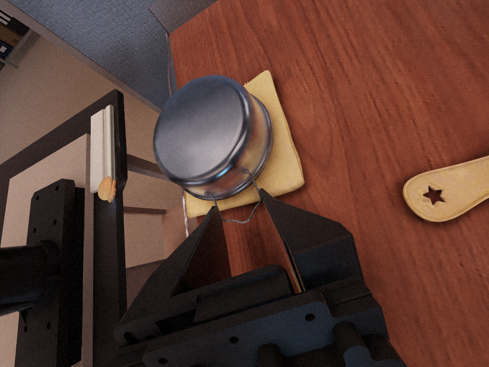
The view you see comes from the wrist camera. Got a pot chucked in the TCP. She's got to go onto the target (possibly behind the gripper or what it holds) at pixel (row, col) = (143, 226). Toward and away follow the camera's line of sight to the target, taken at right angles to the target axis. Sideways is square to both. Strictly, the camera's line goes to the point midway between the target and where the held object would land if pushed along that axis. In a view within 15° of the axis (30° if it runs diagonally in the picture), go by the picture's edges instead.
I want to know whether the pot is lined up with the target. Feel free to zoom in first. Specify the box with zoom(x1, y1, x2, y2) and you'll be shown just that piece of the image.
zoom(50, 20, 340, 310)
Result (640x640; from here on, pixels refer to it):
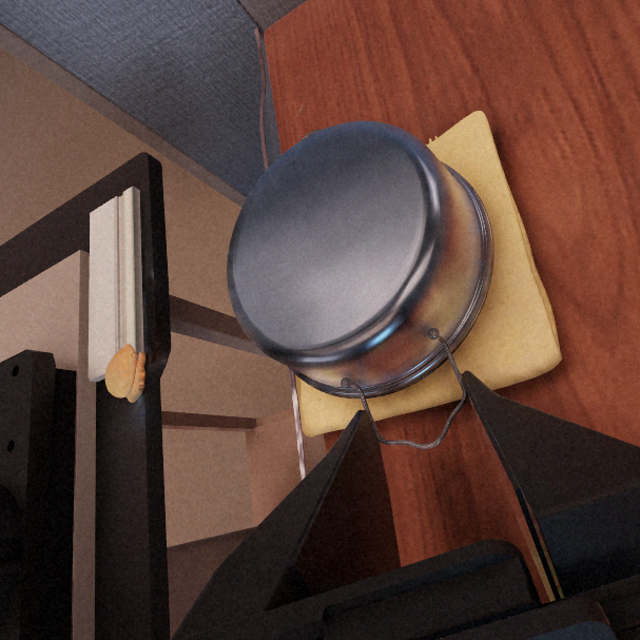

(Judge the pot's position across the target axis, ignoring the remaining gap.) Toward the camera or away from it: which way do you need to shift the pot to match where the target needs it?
Toward

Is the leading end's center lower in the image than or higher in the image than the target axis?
Lower

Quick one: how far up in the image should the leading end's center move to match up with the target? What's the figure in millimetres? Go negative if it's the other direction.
+5
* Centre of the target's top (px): (389, 272)
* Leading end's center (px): (369, 271)
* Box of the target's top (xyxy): [271, 107, 561, 434]
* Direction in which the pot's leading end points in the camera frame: [0.37, 0.20, 0.91]
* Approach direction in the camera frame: [0.37, 0.19, 0.91]
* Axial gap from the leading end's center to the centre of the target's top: 2 mm
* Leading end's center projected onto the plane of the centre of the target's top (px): (372, 274)
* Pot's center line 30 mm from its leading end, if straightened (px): (323, 237)
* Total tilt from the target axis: 1°
